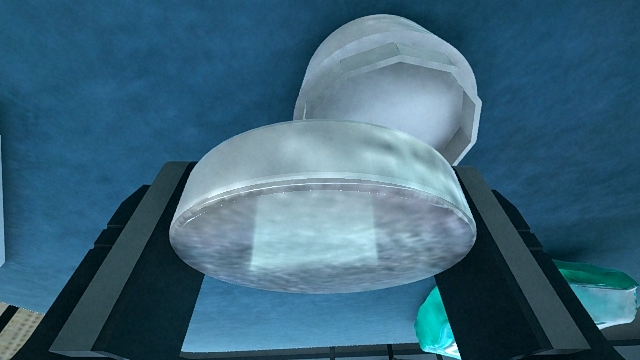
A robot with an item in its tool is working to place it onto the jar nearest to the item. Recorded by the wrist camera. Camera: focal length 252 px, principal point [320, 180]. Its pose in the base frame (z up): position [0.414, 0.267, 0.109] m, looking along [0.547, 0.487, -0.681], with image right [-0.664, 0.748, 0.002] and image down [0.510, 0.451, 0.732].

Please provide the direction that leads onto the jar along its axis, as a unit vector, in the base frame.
[0.00, 0.00, -1.00]
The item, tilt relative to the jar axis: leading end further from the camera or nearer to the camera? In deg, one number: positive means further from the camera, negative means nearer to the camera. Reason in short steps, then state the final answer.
If it were straight, the item would be seen about 54° from end-on
It's seen about 61° from end-on
Its rear end leans 61 - 54 = 7° further from the camera, so its leading end points nearer to the camera
Answer: -7
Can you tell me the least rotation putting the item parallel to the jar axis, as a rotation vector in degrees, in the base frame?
[5, -5, 0]
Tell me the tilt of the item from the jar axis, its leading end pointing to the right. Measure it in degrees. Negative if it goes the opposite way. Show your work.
Leading end at [322, 212]
10 mm back along its center line: [322, 255]
If it were straight, that would be at [322, 253]
The difference has a component of 1.0 px to the left
At about 4.84 px/mm, that's 1.0 / 4.84 = 0.2 mm
Its rear end leans asin(0.2 / 10) = 1° that way, so its leading end points to the right
Answer: 1
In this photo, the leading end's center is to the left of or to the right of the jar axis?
Left
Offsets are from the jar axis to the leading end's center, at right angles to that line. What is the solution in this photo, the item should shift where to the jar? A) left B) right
B
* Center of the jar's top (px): [386, 146]
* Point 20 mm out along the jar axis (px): [401, 201]
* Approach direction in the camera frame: [0.00, -0.73, 0.68]
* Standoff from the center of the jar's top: 22.5 mm
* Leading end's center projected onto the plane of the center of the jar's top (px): [321, 148]
